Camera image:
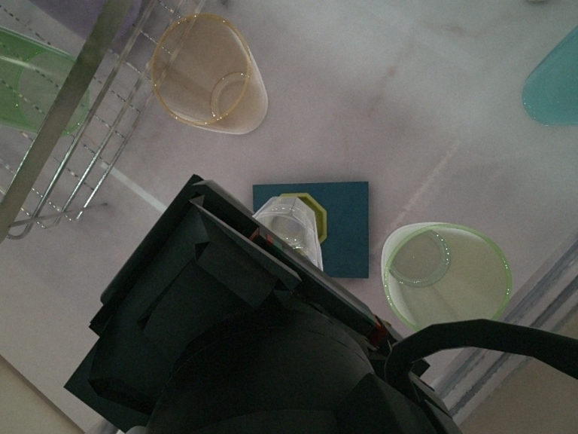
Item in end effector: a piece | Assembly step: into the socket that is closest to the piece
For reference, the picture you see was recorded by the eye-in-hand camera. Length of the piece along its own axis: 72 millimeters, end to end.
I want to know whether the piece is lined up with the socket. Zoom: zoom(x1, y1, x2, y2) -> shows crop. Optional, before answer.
zoom(240, 160, 350, 270)
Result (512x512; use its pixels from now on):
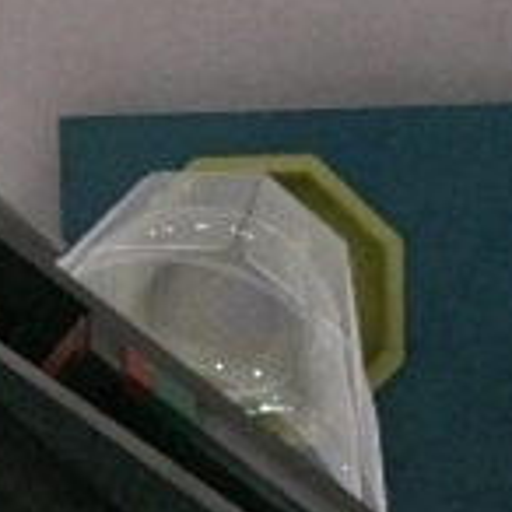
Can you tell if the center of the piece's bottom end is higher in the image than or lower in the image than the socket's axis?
higher
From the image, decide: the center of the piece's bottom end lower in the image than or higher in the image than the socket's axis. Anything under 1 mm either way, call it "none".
higher
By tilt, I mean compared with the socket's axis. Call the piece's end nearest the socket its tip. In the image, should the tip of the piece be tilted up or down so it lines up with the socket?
down
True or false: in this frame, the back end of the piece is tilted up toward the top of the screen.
False
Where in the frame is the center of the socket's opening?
(257, 302)
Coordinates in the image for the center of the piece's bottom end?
(218, 292)
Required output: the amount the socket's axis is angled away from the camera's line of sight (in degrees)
11.4°
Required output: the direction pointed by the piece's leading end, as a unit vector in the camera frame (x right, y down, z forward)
[0.15, -0.43, 0.89]
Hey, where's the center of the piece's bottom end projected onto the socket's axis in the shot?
(231, 319)
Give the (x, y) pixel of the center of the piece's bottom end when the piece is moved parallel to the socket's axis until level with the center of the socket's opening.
(245, 278)
